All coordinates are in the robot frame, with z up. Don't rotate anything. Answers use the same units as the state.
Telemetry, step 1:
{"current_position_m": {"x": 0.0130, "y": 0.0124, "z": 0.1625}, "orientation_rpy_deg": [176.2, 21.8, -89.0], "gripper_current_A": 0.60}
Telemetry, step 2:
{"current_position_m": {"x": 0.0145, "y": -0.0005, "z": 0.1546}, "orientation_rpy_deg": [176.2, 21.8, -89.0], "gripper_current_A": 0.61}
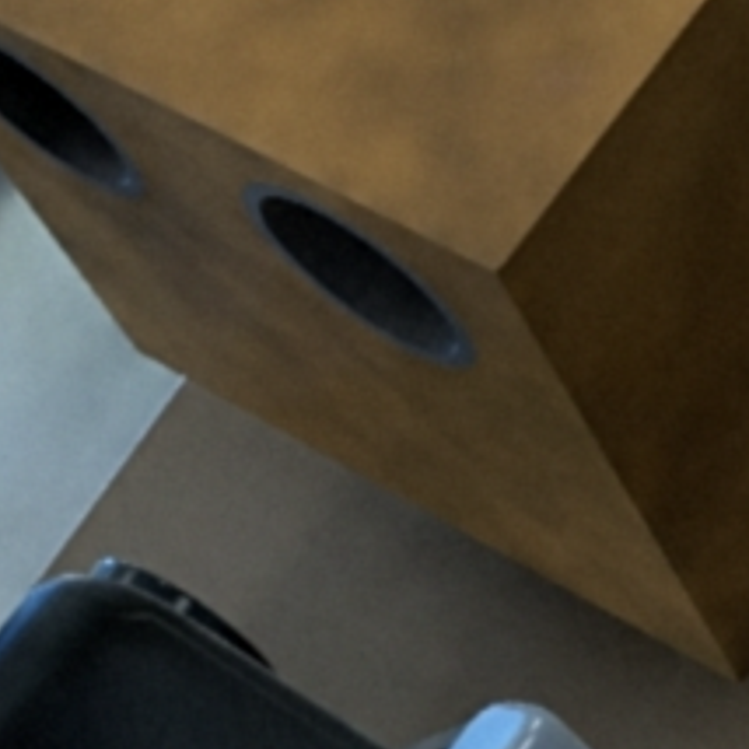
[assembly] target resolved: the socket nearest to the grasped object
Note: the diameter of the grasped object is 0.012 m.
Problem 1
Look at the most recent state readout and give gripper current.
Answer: 0.61 A
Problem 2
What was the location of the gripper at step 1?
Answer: {"x": 0.0130, "y": 0.0124, "z": 0.1625}
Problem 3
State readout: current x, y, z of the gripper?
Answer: {"x": 0.0145, "y": -0.0005, "z": 0.1546}
